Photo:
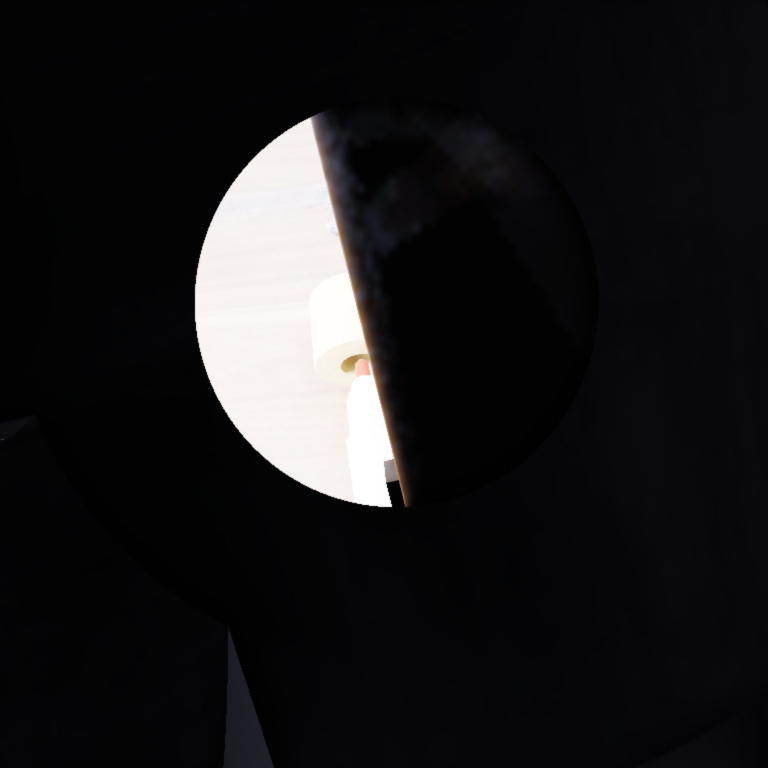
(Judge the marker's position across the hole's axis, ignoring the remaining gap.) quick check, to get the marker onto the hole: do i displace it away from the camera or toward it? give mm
away from the camera, 9.6 mm

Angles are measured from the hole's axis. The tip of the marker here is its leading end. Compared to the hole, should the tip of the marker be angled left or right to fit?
Right.
